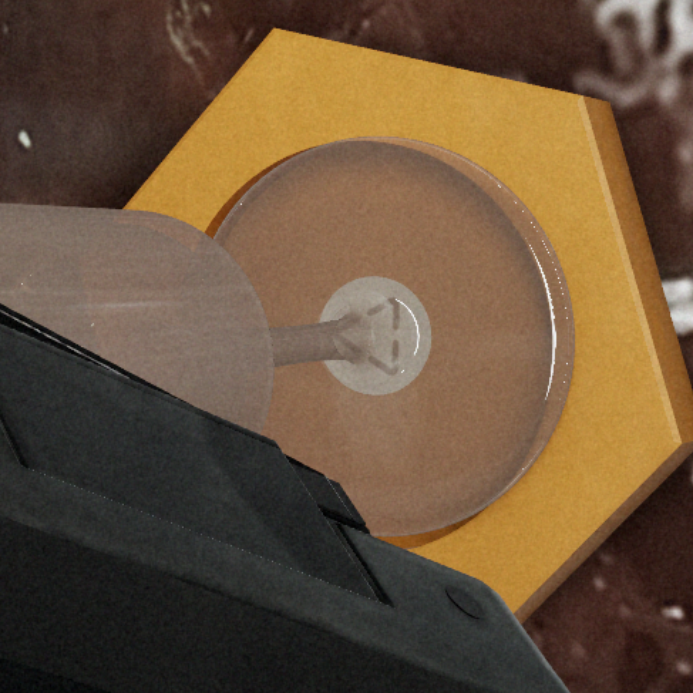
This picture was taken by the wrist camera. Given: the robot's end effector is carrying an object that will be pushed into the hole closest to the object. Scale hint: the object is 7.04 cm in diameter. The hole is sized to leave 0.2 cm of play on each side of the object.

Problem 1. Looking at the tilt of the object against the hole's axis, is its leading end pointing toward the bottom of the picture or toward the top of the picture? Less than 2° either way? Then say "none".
none
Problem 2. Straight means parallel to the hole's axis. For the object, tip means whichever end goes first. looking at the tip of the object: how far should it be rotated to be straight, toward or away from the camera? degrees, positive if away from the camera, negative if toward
-5.3°
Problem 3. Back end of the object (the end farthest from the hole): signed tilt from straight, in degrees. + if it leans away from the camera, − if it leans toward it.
-5.3°
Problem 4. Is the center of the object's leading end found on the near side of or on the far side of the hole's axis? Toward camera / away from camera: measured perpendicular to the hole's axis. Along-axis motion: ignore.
near side
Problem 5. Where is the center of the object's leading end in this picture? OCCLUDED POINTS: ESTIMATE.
(377, 335)
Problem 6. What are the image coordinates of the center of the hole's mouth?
(354, 346)
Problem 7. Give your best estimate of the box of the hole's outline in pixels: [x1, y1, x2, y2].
[174, 140, 552, 553]
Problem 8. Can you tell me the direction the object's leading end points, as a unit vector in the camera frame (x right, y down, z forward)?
[0.43, 0.04, 0.90]
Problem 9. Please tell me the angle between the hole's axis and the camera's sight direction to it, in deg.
24.4
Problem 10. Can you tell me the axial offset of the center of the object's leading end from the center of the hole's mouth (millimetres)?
5.5
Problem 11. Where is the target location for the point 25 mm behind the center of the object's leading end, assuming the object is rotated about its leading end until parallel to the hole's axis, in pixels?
(316, 337)
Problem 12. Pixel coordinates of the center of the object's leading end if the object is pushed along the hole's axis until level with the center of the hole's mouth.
(390, 334)
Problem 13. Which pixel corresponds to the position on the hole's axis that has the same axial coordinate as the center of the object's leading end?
(341, 346)
